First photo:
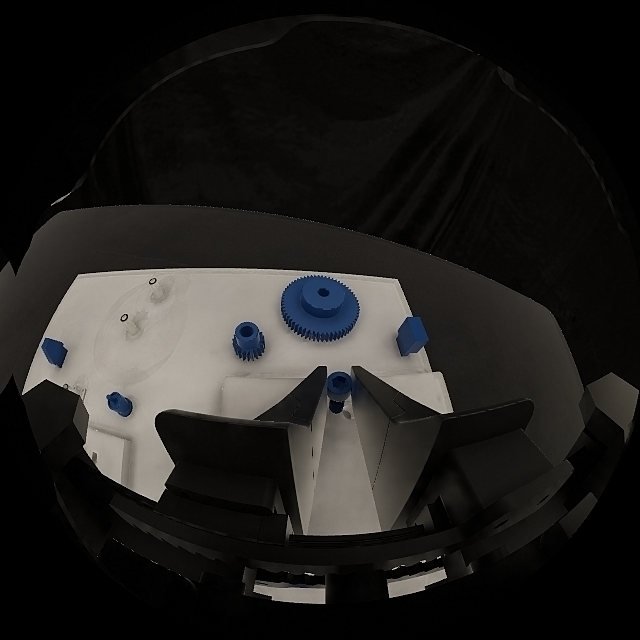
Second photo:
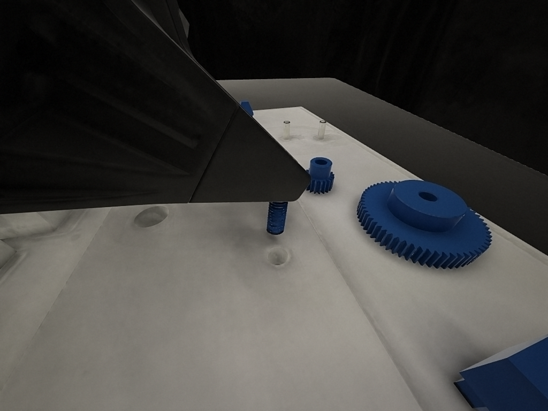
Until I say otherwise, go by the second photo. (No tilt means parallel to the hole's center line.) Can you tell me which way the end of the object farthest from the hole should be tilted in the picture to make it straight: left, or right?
Left

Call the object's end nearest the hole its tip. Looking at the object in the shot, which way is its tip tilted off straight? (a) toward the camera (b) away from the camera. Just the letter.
a

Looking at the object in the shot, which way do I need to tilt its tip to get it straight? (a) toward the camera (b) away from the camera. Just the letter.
b

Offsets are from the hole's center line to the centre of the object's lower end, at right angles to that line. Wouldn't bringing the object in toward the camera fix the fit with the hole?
Yes

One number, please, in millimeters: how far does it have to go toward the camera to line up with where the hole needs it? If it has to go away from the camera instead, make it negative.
+10 mm

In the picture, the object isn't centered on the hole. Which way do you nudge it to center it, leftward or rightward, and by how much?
Rightward, 1 mm

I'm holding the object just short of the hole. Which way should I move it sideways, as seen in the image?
Right.

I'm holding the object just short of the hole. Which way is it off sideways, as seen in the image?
Left.
